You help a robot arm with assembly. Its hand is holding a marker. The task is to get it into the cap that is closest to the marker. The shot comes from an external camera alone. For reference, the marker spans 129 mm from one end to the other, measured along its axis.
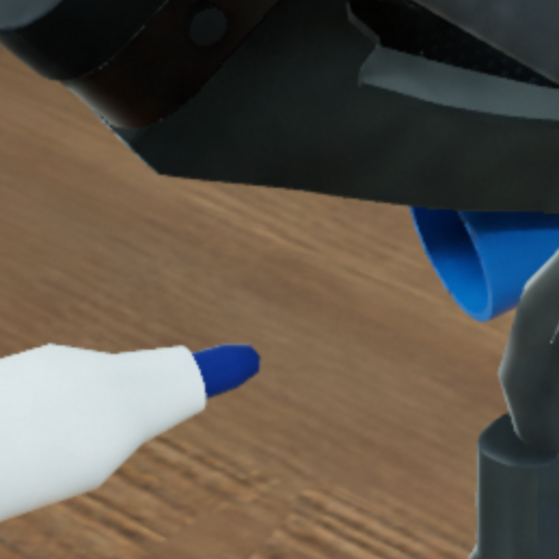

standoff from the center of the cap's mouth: 20.6 mm
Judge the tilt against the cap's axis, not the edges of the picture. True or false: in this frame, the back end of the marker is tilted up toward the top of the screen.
True
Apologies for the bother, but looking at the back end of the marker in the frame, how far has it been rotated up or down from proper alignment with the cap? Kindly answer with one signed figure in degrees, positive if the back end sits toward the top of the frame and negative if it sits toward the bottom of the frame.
+7°
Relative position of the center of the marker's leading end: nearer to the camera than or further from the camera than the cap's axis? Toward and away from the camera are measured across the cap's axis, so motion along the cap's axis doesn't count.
nearer
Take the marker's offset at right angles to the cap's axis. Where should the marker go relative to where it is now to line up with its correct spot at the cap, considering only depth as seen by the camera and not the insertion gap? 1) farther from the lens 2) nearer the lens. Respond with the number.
1
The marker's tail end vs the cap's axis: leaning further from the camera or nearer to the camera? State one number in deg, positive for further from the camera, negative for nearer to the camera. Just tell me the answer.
-5
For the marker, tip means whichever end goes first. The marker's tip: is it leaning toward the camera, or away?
away
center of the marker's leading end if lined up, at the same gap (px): [243, 341]
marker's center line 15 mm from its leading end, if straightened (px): [104, 430]
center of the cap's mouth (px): [448, 244]
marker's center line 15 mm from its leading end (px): [99, 407]
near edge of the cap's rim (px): [469, 234]
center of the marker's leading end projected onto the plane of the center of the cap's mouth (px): [467, 257]
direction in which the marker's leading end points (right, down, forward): [0.87, -0.29, 0.39]
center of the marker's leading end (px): [260, 356]
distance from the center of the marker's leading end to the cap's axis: 3.7 mm
